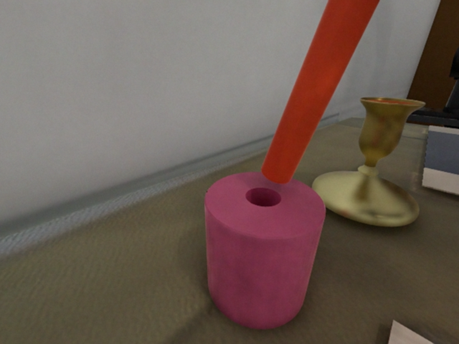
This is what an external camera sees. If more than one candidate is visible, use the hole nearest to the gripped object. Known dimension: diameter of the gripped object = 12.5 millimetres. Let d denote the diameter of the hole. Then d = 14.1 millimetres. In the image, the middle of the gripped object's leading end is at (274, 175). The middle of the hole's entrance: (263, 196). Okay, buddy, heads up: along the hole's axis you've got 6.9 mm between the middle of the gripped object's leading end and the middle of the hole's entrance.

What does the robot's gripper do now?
Tilt the gripped object's tail end 15° to the left and 4° away from the viewer, pivoting on its bottom. Shift the gripped object 0.004 m to the left and 0.006 m toward the viewer. Then push it straight in.
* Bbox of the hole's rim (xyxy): [245, 187, 281, 206]
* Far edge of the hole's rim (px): (264, 187)
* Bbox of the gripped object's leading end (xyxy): [260, 166, 289, 185]
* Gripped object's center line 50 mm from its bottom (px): (338, 32)
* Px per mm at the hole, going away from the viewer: 1.3
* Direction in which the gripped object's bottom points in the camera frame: [-0.25, 0.81, 0.53]
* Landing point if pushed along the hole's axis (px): (273, 190)
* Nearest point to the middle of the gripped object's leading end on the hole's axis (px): (264, 181)
